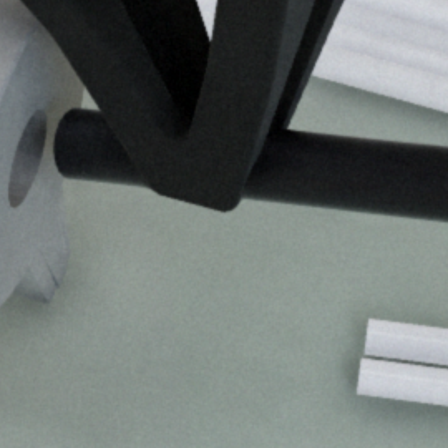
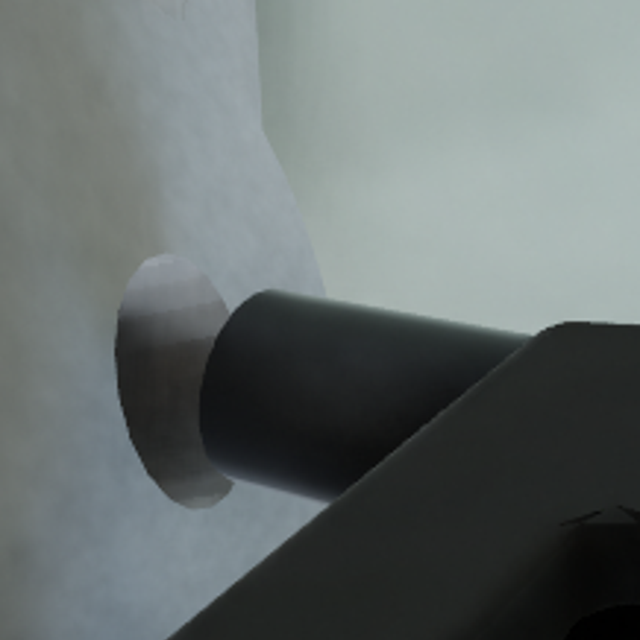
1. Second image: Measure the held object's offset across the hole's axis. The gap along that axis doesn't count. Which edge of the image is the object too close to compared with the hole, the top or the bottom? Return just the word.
bottom
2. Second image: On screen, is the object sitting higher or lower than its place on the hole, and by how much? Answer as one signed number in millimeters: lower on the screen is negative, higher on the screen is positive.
-1.1 mm
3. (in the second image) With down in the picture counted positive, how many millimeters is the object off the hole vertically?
1.1 mm
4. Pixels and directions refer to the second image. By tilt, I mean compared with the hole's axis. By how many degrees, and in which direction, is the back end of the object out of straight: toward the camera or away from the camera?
10°, toward the camera
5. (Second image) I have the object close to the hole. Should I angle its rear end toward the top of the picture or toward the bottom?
Top
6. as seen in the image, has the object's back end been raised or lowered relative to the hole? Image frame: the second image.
it's been lowered.
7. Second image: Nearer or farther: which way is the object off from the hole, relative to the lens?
Nearer
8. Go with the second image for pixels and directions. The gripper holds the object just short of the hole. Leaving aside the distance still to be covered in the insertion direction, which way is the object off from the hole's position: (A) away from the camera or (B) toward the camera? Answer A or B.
B
